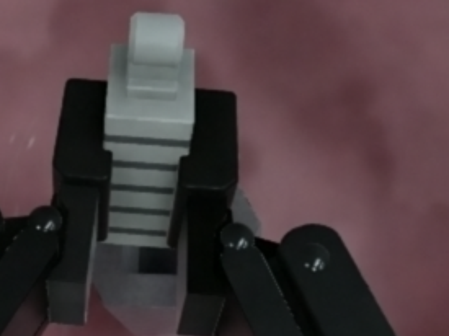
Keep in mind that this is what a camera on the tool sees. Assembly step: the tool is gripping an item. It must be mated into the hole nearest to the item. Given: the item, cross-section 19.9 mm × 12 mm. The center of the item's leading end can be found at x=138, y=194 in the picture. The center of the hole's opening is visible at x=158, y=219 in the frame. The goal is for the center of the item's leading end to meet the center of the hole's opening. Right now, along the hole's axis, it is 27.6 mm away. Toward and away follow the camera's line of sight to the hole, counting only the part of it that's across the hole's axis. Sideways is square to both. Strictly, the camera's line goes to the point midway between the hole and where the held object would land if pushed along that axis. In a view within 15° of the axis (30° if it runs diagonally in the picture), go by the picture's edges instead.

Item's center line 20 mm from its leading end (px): x=147, y=117
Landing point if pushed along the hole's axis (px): x=156, y=233
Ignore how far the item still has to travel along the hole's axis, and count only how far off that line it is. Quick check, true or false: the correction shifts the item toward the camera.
False
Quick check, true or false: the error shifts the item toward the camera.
True
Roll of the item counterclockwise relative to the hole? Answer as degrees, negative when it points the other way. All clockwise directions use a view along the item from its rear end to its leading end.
1
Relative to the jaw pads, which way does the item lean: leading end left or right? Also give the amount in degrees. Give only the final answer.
0 degrees
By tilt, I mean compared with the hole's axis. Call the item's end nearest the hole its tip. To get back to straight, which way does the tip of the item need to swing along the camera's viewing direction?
Away from the camera
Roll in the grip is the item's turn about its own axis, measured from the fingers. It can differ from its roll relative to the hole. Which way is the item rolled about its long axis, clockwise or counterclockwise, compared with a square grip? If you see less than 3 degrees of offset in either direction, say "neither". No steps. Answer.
neither
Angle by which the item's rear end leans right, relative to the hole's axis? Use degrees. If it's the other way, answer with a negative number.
17
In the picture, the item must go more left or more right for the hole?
More right
